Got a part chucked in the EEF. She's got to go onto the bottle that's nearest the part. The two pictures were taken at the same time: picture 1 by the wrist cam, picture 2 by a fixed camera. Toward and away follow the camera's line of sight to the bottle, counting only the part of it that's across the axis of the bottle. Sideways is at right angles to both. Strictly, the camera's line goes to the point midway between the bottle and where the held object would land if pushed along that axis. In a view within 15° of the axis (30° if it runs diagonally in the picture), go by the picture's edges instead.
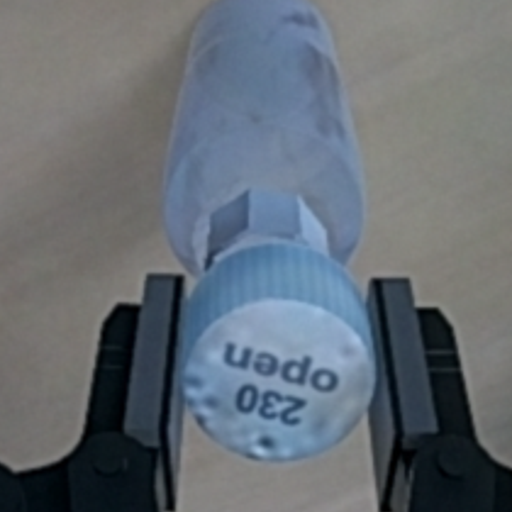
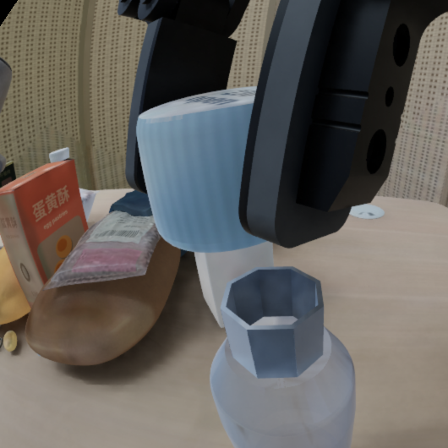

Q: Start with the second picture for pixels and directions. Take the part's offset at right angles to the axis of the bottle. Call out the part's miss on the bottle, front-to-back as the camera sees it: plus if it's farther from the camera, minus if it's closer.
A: -4.3 mm

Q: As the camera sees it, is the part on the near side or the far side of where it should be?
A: the near side

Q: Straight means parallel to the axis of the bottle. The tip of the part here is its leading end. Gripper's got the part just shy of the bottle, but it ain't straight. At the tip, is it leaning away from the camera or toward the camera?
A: Away

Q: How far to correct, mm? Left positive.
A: -6.8 mm

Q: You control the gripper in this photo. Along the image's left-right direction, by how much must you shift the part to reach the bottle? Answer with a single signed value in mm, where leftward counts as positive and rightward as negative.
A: -6.8 mm

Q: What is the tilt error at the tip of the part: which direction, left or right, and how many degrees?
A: Right, 5°
